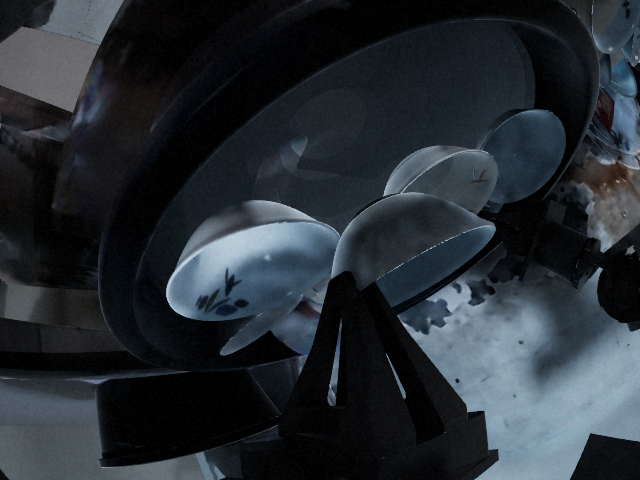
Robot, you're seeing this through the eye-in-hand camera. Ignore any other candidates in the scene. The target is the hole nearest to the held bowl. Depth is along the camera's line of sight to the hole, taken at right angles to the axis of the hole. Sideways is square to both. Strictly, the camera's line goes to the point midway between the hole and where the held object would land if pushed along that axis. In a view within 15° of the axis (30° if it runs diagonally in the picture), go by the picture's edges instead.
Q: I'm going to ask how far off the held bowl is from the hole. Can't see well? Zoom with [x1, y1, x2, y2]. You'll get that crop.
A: [160, 20, 510, 370]
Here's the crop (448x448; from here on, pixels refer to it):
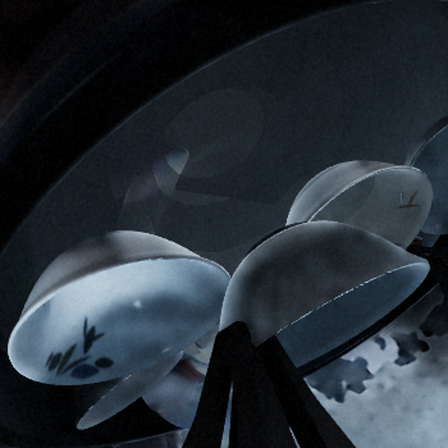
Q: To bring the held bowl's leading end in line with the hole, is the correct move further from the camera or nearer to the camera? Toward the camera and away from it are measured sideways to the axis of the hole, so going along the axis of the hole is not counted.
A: Nearer
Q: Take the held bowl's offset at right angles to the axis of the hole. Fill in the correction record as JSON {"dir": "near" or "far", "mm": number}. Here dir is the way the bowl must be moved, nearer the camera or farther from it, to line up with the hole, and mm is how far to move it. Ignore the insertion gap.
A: {"dir": "near", "mm": 8.2}
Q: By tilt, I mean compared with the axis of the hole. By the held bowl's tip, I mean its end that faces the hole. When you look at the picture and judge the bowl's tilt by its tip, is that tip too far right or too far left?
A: The tip is too far right.
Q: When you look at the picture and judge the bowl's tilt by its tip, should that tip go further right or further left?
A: The tip should go further left.
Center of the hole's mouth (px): [225, 150]
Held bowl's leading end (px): [280, 250]
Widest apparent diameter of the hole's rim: 148 px
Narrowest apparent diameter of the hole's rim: 102 px
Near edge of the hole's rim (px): [189, 102]
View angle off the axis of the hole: 46.9 degrees
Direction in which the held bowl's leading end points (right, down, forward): [-0.38, -0.82, 0.43]
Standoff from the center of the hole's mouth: 67.5 mm
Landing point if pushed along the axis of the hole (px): [221, 164]
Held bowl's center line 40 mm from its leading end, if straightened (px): [322, 318]
